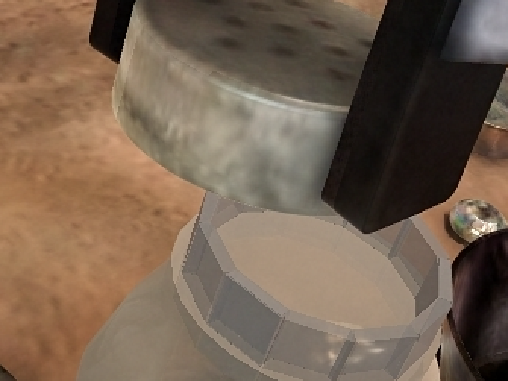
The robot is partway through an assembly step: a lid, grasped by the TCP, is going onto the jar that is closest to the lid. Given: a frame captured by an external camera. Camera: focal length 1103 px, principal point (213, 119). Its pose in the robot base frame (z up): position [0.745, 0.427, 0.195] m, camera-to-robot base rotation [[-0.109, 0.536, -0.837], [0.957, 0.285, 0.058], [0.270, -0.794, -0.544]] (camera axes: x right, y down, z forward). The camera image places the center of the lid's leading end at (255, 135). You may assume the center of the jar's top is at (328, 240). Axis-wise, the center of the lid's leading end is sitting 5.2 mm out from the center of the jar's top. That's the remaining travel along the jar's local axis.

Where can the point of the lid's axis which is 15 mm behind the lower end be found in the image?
(287, 37)

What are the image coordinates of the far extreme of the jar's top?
(351, 171)

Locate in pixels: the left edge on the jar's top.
(204, 189)

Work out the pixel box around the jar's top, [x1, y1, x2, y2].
[202, 157, 452, 340]

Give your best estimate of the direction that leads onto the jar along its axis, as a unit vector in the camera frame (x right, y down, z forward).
[-0.27, 0.79, 0.54]

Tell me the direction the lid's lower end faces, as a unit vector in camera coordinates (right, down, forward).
[-0.26, 0.86, 0.44]

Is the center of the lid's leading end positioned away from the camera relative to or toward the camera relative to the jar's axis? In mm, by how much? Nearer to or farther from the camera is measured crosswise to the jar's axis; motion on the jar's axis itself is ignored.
away, 8.9 mm

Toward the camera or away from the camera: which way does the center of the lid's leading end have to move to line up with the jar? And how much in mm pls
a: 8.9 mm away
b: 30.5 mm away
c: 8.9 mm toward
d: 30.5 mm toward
c

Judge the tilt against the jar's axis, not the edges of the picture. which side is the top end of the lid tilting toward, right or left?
left

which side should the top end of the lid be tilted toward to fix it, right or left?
right

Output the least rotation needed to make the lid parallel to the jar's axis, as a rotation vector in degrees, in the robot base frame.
[-1, 7, 0]

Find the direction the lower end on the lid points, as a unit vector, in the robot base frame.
[0.12, 0.02, -0.99]

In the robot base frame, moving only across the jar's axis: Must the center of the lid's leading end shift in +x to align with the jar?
yes

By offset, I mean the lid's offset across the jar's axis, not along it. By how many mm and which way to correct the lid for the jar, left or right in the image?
14.3 mm right

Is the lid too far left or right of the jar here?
left

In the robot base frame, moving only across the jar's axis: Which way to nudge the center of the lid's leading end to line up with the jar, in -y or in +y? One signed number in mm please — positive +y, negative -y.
12.5

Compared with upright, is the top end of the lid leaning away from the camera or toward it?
away

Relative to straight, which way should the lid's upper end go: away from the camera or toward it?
Its upper end should go toward the camera.
